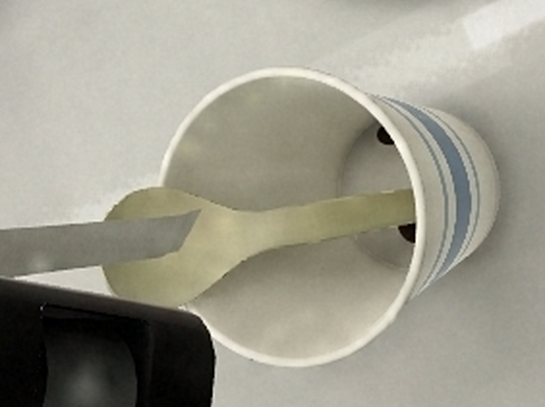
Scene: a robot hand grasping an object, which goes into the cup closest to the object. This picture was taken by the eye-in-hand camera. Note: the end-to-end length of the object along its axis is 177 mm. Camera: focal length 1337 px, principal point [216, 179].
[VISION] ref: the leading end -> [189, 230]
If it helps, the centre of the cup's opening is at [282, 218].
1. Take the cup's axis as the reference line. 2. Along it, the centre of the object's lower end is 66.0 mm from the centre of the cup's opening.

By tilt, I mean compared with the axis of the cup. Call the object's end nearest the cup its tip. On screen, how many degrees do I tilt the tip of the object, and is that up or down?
3°, up
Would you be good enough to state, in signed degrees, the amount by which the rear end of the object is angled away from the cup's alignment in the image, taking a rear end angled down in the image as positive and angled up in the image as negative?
-3°
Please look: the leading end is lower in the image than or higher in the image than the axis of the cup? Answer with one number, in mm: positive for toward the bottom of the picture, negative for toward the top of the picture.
-1.5
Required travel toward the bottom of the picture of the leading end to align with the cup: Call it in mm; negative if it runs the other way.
1.5
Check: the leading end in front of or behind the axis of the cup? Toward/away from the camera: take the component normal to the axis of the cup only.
In front
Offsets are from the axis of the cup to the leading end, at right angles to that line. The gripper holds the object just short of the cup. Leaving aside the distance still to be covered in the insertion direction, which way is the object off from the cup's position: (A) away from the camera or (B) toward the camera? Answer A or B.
B
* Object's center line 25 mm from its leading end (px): [134, 235]
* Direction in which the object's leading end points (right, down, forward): [0.50, -0.02, 0.87]
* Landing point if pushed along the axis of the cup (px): [306, 208]
